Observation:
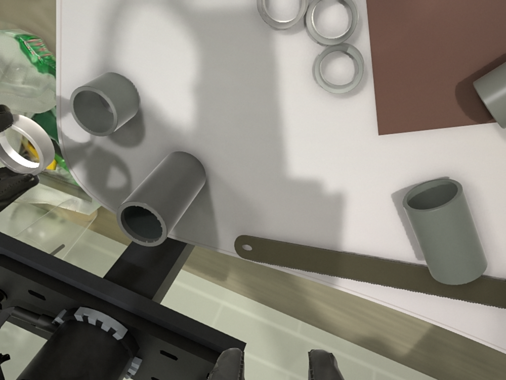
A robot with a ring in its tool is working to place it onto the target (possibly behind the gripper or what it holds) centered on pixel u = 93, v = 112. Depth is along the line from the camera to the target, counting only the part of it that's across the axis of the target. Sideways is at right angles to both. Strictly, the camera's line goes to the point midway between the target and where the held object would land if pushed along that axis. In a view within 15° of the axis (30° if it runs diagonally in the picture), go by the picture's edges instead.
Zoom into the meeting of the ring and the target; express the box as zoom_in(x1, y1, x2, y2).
zoom_in(0, 50, 180, 230)
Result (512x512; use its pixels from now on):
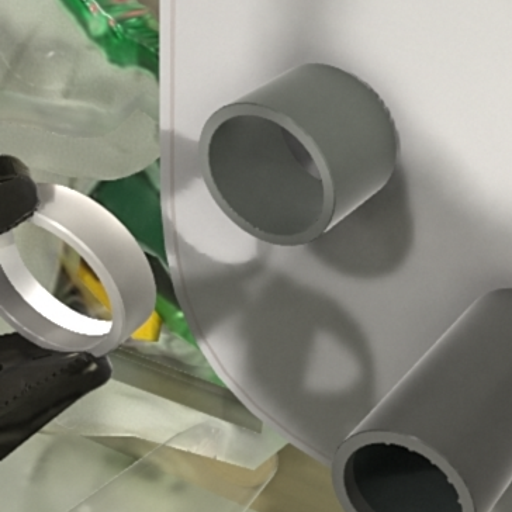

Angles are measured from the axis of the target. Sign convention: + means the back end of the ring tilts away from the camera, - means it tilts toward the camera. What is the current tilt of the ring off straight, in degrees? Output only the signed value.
+2

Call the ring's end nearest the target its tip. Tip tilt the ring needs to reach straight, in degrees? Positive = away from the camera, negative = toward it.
+2°

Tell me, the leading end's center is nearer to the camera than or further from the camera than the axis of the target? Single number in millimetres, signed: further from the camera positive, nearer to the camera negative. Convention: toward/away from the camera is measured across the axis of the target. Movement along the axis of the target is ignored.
11.0

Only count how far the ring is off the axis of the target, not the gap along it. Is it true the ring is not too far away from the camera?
No

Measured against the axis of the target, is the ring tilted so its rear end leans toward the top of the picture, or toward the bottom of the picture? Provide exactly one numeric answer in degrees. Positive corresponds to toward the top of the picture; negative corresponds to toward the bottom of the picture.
-4

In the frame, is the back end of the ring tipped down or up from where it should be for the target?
down
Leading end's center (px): (79, 259)
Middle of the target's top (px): (265, 177)
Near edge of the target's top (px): (316, 145)
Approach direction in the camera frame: [0.27, -0.52, 0.81]
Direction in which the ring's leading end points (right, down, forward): [0.27, -0.58, 0.77]
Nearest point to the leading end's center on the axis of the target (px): (143, 258)
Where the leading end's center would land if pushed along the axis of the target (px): (207, 179)
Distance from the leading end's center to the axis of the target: 12.0 mm
